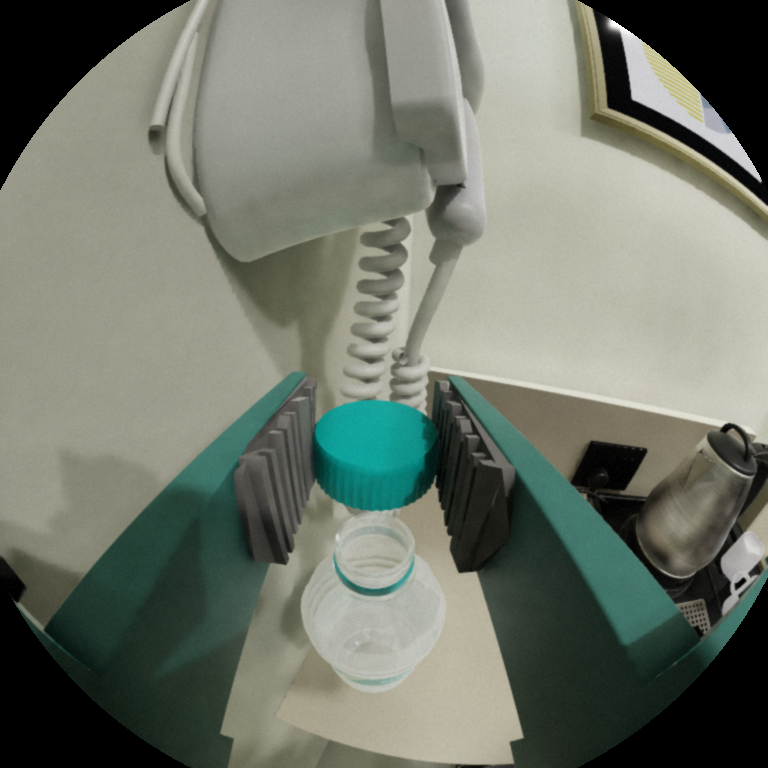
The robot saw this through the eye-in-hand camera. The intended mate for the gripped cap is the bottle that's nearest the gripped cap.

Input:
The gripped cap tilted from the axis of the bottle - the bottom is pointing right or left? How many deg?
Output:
left, 0.5 degrees
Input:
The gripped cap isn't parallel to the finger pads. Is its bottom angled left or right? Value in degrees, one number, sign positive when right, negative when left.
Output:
-0.1
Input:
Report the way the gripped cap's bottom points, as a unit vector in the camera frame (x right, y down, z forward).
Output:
[-0.04, 0.91, 0.41]
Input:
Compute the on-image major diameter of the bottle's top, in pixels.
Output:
82 px
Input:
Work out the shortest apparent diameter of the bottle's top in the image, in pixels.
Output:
65 px
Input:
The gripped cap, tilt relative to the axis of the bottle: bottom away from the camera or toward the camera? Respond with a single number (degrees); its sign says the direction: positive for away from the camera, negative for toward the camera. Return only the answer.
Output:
-2.9
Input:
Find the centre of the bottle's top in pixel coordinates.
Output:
(374, 541)
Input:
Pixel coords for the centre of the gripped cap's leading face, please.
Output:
(375, 466)
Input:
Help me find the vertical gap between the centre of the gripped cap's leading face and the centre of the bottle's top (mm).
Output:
35.9 mm
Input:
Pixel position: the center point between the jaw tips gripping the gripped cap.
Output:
(375, 417)
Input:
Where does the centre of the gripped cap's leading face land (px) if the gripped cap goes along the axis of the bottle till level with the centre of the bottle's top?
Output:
(374, 539)
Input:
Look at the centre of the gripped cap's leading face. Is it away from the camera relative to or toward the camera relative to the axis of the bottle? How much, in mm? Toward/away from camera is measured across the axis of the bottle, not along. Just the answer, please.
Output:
away, 0.6 mm
